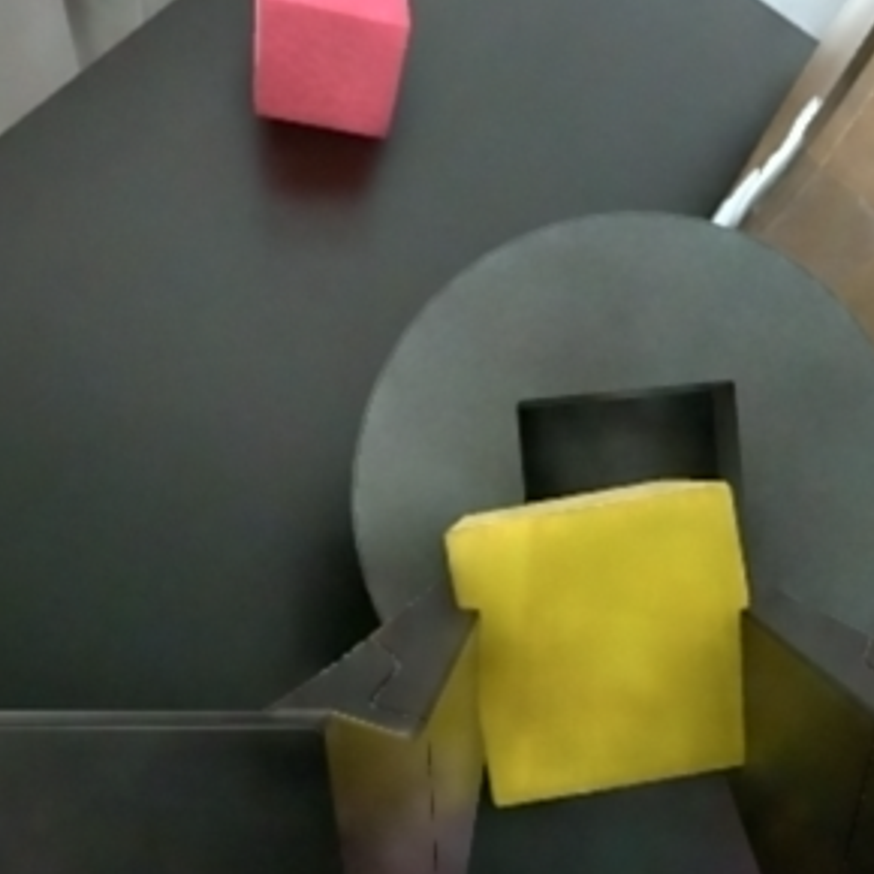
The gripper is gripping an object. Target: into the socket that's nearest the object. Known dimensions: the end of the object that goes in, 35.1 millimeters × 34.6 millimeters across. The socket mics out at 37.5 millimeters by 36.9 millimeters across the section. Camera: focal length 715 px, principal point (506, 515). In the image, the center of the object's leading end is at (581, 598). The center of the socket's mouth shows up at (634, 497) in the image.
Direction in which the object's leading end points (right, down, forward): [0.01, -0.06, 1.00]
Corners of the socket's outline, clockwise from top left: (515, 400), (734, 379), (752, 594), (535, 615)

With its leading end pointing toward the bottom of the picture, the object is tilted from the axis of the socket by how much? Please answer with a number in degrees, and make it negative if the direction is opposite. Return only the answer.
-1.0

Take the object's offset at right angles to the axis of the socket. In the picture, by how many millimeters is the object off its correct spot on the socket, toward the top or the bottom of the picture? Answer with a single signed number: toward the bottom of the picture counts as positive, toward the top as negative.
+17.1 mm

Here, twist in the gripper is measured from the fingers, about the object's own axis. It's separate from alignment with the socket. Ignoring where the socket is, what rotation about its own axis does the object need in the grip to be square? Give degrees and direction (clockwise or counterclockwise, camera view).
9.9° clockwise

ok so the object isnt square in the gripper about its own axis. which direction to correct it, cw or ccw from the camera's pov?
cw
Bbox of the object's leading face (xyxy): [461, 480, 699, 713]

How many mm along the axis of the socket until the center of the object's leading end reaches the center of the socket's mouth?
Hard to tell when looking along the axis: about 0 to 10 mm. A look from the side would settle it.
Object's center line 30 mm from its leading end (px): (603, 638)
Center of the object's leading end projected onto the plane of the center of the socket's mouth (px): (580, 597)
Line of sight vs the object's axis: 11.2°
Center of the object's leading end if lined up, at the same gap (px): (635, 498)

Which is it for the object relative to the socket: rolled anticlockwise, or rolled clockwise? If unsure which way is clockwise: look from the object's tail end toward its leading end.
Anticlockwise

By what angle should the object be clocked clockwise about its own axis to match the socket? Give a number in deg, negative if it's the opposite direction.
4.7
